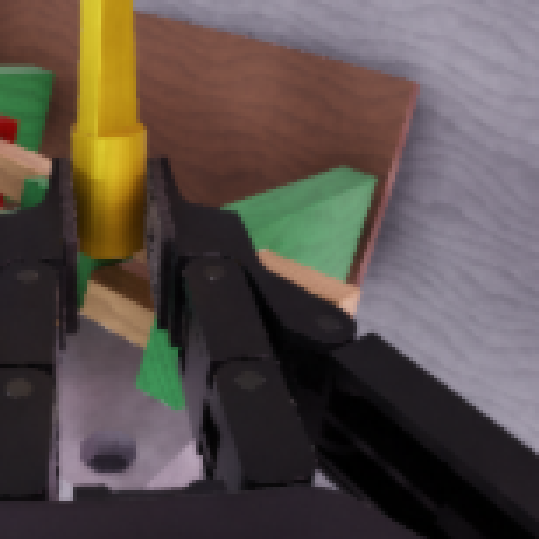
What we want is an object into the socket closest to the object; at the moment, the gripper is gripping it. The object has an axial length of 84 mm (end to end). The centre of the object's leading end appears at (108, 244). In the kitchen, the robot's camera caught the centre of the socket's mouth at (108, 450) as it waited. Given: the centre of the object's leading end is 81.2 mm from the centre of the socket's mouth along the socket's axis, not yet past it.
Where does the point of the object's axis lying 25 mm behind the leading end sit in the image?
(108, 140)

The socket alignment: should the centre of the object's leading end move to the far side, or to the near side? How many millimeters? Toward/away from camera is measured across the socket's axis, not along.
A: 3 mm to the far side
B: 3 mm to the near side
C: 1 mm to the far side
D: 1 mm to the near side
A

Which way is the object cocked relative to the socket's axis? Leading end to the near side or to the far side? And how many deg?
11° to the near side

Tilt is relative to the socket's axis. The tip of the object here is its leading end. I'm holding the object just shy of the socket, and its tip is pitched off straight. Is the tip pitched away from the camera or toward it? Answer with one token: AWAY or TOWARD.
TOWARD

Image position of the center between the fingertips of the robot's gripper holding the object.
(108, 191)

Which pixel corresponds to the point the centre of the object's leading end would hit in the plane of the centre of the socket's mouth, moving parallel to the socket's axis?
(108, 459)

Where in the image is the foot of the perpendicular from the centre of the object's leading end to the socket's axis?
(108, 236)
